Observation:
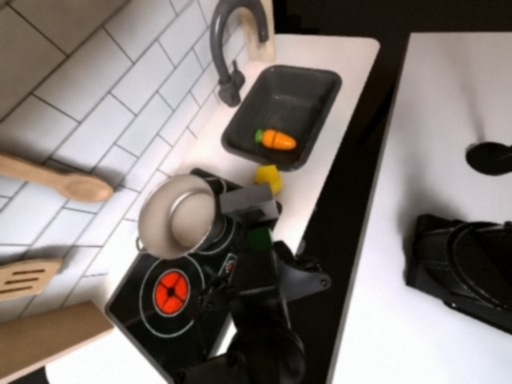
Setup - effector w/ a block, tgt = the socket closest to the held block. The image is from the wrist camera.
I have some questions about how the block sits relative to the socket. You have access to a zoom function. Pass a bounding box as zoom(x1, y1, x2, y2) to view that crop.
zoom(200, 160, 300, 260)
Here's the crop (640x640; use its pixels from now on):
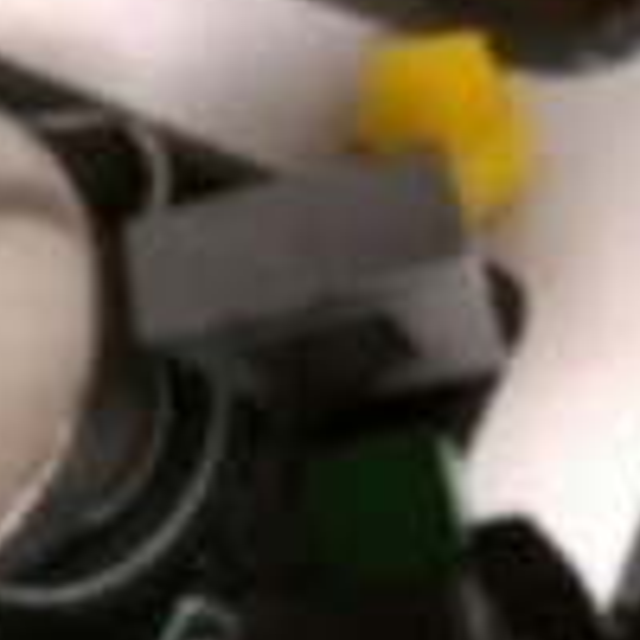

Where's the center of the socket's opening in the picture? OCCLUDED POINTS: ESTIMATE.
(337, 354)

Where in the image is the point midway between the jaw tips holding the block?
(410, 584)

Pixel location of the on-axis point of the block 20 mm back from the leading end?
(407, 559)

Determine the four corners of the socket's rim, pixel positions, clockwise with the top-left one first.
(233, 351), (391, 311), (424, 357), (294, 389)

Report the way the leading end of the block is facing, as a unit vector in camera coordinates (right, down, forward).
[-0.20, -0.87, 0.45]

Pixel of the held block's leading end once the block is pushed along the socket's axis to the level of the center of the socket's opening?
(365, 360)

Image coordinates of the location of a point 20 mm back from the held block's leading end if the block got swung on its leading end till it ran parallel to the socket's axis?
(407, 560)

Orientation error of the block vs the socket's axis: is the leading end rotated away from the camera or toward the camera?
away

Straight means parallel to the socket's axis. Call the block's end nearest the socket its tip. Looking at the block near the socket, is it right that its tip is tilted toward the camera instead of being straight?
No

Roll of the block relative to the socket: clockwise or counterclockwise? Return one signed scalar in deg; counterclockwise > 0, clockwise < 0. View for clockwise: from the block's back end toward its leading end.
-1

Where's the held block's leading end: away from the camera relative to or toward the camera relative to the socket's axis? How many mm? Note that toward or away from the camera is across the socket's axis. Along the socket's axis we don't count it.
Hard to tell from this view: probably between 5.0 mm toward and 18.0 mm away. A closer look or another angle would help.

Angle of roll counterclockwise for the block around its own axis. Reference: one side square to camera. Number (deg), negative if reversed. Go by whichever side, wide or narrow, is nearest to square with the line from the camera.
8
